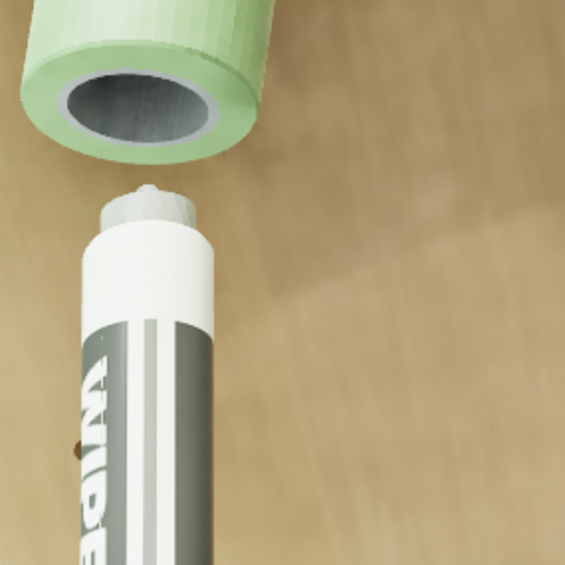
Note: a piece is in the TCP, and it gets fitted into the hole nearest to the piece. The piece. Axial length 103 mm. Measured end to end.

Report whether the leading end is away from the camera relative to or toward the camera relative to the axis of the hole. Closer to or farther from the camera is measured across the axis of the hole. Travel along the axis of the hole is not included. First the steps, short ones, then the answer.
Leading end at (147, 185), hole at (137, 109)
Gap along the axis ≈ 13.8 mm
Pushed straight in, it lands at (161, 92)
Its miss has a component of 19.4 px toward the camera
Scale that way ≈ 3.6 px/mm
Offset = 19.4 / 3.6 = 5.4 mm
Answer: Toward
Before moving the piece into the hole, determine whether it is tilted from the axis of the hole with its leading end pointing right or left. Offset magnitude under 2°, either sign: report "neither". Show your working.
Leading end at (147, 185)
50 mm back along its center line: (146, 531)
If it were straight, that would be at (96, 534)
The difference has a component of 48.6 px right
At about 7.51 px/mm, that's 48.6 / 7.51 = 6.5 mm
Its tail end leans asin(6.5 / 50) = 7° that way, so its leading end points left
Answer: Left
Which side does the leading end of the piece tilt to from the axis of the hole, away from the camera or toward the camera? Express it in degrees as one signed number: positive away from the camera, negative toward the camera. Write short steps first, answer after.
If it were straight, the piece would be seen about 65° from end-on
It's seen about 61° from end-on
Its tail end leans 65 - 61 = 4° toward the camera, so its leading end points away from the camera
Answer: 4
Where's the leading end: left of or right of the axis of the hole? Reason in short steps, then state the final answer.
Leading end at (147, 185), hole at (137, 109)
Gap along the axis ≈ 13.8 mm
Pushed straight in, it lands at (161, 92)
Its miss has a component of 21.7 px right
Scale that way ≈ 7.06 px/mm
Offset = 21.7 / 7.06 = 3.1 mm
Answer: Right
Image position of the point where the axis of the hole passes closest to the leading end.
(123, 200)
